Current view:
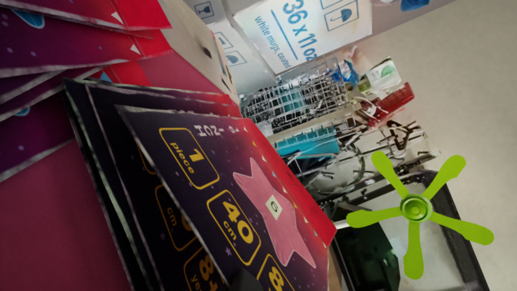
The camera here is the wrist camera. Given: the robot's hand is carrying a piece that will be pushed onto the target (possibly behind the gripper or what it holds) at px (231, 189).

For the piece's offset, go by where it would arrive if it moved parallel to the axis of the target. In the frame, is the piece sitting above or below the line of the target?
Below

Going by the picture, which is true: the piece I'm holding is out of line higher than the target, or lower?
lower

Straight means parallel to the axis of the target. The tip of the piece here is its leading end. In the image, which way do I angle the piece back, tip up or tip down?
Tip up

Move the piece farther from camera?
Yes

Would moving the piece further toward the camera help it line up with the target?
No
